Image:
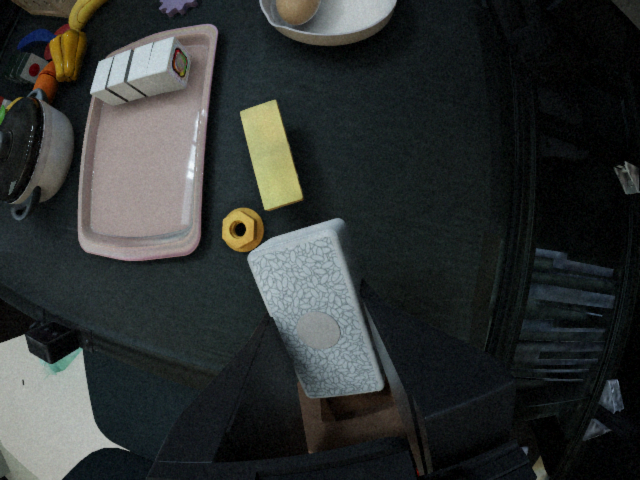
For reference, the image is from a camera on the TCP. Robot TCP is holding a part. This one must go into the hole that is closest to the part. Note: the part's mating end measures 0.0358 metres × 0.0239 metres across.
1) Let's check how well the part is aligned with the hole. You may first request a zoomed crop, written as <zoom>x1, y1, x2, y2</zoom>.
<zoom>230, 180, 530, 480</zoom>
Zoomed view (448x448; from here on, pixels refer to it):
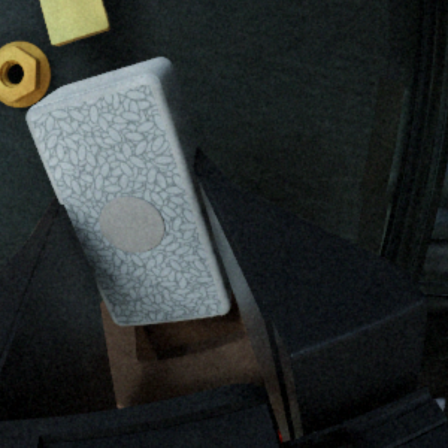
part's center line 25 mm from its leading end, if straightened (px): (156, 247)
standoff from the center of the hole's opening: 17 mm
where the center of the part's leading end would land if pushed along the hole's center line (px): (189, 327)

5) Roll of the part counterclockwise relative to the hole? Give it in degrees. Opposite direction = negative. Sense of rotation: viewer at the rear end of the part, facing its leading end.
-12

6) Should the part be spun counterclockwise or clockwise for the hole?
Counterclockwise
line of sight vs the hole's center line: 35°
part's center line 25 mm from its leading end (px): (153, 234)

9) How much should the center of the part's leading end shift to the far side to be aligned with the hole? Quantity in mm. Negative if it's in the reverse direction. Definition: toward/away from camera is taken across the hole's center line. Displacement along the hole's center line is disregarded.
2

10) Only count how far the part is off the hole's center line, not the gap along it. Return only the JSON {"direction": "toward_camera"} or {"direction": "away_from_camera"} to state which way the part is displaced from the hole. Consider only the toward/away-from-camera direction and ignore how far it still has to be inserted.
{"direction": "toward_camera"}
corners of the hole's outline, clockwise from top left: (133, 308), (233, 283), (248, 339), (137, 365)
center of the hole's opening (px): (187, 323)
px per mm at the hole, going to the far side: 2.3

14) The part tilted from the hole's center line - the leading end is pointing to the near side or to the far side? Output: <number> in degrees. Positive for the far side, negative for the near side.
-14
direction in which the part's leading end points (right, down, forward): [0.32, 0.93, 0.18]
